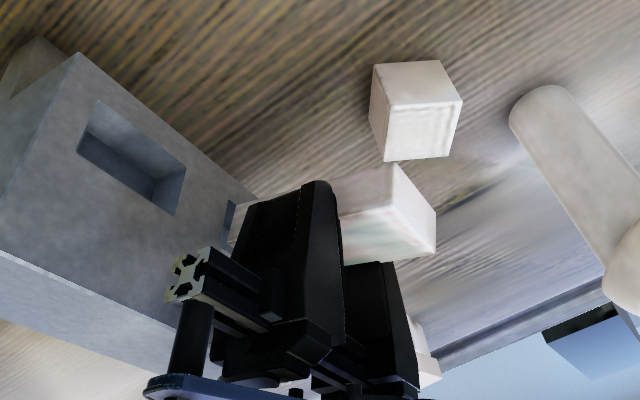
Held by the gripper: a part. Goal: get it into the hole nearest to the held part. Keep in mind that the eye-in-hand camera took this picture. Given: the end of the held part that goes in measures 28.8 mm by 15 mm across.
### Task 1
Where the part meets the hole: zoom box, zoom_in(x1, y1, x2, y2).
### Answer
zoom_in(130, 80, 430, 380)
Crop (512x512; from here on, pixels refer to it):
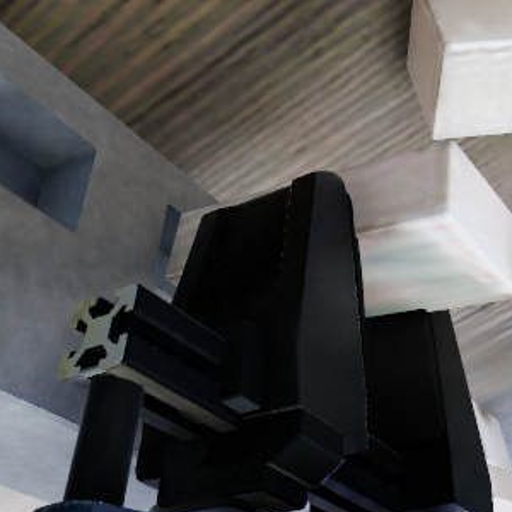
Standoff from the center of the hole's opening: 1.3 mm
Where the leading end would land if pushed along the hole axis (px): (213,280)
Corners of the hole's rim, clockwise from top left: (167,202), (264,277), (257,354), (152,284)
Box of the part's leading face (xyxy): [162, 212, 266, 341]
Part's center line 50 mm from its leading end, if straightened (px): (440,207)
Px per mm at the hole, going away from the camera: 2.9
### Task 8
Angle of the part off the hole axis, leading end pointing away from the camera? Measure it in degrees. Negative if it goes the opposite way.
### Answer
4
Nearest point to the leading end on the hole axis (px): (218,279)
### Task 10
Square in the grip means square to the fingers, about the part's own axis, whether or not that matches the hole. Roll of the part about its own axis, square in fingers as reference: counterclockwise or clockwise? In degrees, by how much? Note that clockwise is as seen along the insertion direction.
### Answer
Counterclockwise, 1°
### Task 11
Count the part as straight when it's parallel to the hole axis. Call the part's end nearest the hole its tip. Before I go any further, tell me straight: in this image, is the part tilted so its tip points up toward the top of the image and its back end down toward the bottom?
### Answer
Yes
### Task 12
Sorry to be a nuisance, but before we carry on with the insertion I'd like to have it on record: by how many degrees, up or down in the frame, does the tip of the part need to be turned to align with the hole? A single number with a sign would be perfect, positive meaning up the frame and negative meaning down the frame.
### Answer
-5°
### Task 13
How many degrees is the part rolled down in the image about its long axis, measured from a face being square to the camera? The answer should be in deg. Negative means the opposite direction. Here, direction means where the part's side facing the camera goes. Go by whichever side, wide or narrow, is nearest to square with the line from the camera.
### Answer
-35
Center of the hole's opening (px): (214,280)
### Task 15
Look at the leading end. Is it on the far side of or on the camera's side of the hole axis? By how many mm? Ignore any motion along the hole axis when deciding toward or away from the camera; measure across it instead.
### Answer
Camera's side, 0.1 mm
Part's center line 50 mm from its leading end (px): (439,231)
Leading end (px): (218,278)
